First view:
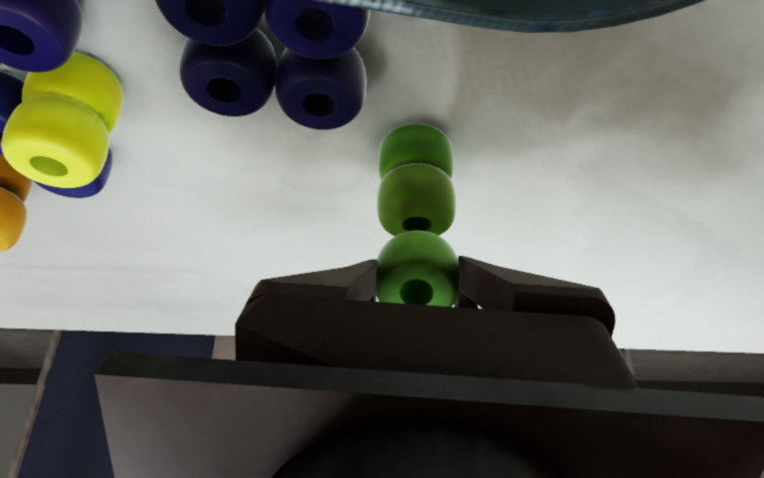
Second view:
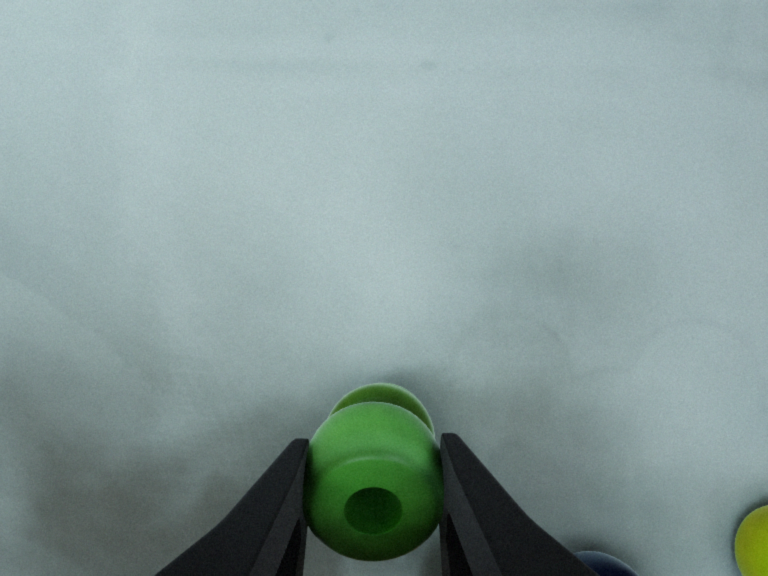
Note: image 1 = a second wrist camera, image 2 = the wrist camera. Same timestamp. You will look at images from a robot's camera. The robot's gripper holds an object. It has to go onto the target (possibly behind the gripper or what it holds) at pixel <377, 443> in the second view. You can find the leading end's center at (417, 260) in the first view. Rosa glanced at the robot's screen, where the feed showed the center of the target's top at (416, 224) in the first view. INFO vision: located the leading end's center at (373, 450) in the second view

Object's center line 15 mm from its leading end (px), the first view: (416, 286)
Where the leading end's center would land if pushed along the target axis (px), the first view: (417, 224)
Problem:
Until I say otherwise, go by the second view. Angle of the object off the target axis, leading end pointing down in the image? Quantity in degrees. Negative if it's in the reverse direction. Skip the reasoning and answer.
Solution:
-29.3
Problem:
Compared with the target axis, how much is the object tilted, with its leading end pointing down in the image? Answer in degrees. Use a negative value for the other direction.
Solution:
-29.3
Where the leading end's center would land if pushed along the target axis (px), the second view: (376, 444)
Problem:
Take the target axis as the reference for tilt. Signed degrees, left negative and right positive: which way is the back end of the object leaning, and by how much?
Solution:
+2.8°
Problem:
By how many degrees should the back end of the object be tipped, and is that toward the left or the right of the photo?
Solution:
2.8°, toward the left.
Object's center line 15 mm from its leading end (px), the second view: (373, 498)
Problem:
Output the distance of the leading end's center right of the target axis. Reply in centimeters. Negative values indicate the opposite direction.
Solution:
-0.02
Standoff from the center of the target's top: 1.44 cm
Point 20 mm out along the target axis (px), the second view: (372, 452)
